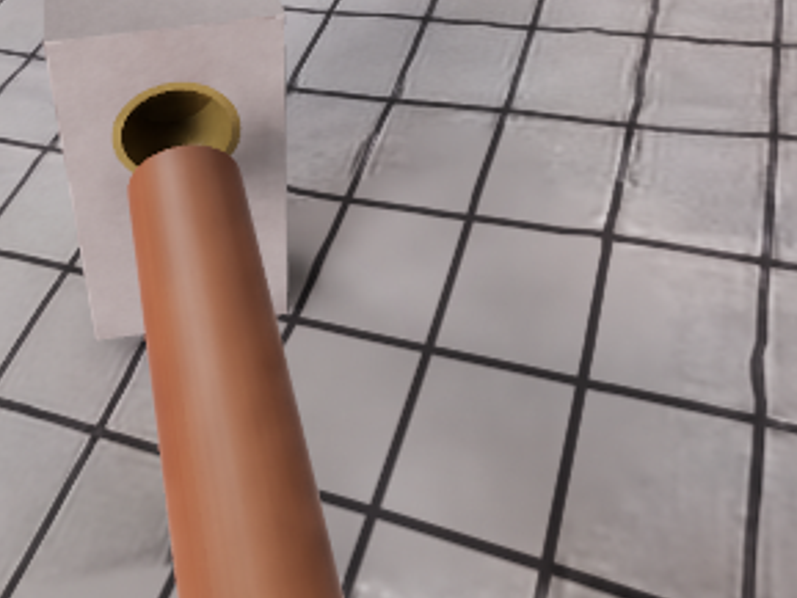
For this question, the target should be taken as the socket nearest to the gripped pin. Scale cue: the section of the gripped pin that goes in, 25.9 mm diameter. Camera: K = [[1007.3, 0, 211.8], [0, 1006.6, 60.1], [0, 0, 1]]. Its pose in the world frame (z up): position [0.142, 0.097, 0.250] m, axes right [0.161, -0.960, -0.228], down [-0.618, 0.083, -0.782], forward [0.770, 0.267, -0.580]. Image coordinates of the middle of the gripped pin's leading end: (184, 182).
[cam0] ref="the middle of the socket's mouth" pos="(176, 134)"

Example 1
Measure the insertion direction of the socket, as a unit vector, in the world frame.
[0.96, 0.30, 0.00]
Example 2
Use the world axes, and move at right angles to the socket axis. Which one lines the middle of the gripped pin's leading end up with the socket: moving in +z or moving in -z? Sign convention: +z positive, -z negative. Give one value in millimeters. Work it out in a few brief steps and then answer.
Move right ≈ 0.1 mm, along [0.29, -0.95, -0.13]
Move away from the camera ≈ 0.3 mm, along [-0.04, 0.12, -0.99]
z: 0.1 × -0.13 + 0.3 × -0.99 = -0.3 mm
=> -0.3
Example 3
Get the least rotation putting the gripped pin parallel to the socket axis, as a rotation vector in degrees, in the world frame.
[-2, 6, 0]
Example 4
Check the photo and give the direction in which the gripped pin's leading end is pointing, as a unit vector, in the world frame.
[0.95, 0.30, 0.12]
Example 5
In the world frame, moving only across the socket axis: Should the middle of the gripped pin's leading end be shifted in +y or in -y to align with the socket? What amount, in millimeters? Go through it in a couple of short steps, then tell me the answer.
Move right ≈ 0.1 mm, along [0.29, -0.95, -0.13]
Move away from the camera ≈ 0.3 mm, along [-0.04, 0.12, -0.99]
y: 0.1 × -0.95 + 0.3 × 0.12 = -0.1 mm
=> -y, 0.1 mm
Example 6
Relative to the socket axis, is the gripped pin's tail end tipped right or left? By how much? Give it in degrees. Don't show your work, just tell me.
Right, 1 degree
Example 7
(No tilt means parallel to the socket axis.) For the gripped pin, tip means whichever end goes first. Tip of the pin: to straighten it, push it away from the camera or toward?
Away
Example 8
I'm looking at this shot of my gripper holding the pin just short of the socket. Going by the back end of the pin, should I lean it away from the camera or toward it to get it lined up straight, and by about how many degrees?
Toward the camera, 7°
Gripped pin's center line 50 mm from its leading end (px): (220, 379)
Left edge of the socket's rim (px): (121, 143)
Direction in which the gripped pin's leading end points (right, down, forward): [-0.16, -0.65, 0.74]
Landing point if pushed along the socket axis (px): (176, 133)
